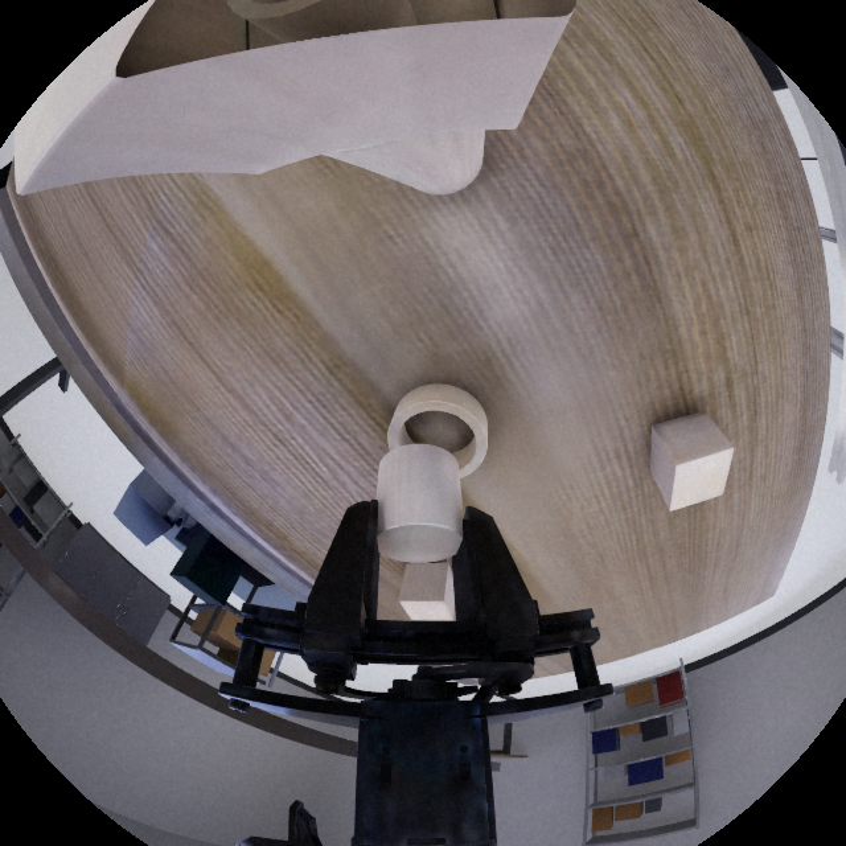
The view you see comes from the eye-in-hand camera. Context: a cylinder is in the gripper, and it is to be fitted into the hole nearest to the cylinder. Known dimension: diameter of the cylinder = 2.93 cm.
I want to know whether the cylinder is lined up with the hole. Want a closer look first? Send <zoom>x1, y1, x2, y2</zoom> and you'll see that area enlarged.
<zoom>320, 290, 570, 540</zoom>
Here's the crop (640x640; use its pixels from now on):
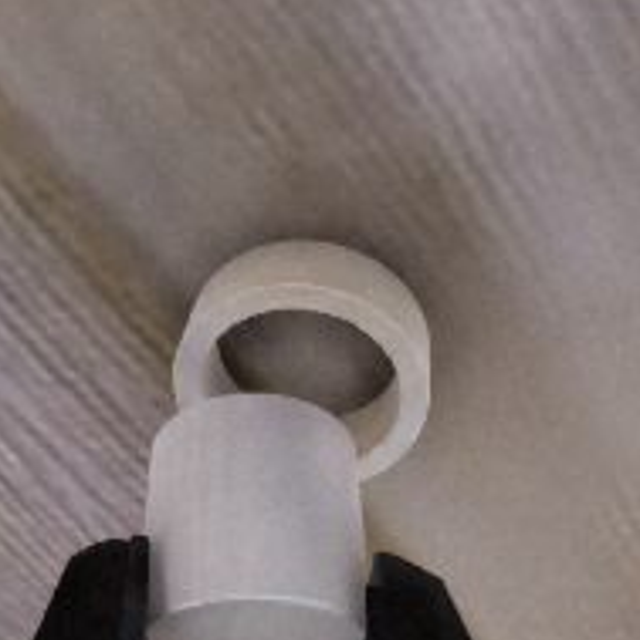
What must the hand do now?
Swing the cylinder's rear end 10.1° left and 9.0° toward the camera, pivoting on its leading end. Move the cylinder 5 mm right and 2 mm away from the camera. Then slide it straight in.
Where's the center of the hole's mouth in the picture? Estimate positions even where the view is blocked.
x=299, y=396
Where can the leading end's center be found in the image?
x=253, y=459
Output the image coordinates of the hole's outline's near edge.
x=317, y=312
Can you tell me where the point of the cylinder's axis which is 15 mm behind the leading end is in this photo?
x=253, y=547
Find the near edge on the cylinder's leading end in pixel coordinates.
x=269, y=392
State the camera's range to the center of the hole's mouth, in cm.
14.3 cm
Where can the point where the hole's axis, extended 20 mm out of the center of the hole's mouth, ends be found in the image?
x=283, y=480
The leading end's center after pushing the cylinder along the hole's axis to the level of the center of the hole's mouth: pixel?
x=271, y=383
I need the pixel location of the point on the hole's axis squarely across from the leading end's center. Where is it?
x=284, y=474
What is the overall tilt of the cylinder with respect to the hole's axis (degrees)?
13.5°
